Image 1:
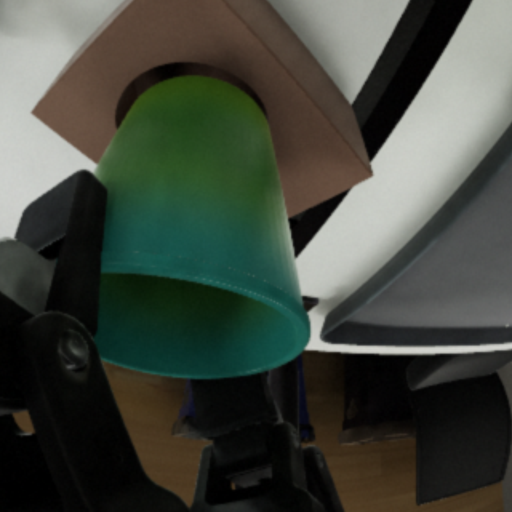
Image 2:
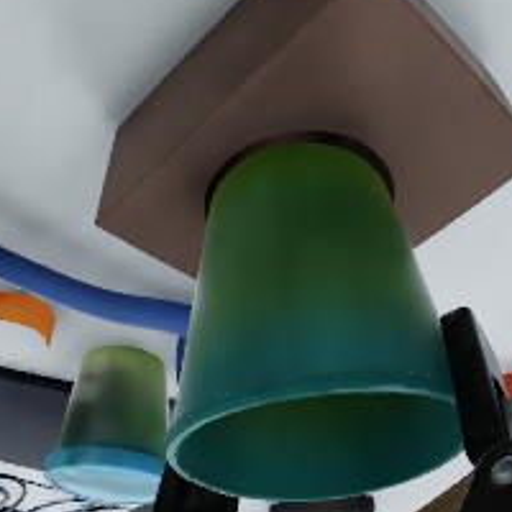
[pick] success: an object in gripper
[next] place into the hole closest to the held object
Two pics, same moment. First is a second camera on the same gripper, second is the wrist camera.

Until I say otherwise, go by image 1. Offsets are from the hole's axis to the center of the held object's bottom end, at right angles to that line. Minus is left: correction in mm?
-3 mm

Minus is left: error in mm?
3 mm

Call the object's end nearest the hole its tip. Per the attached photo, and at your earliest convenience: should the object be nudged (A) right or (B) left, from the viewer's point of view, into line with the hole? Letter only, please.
B
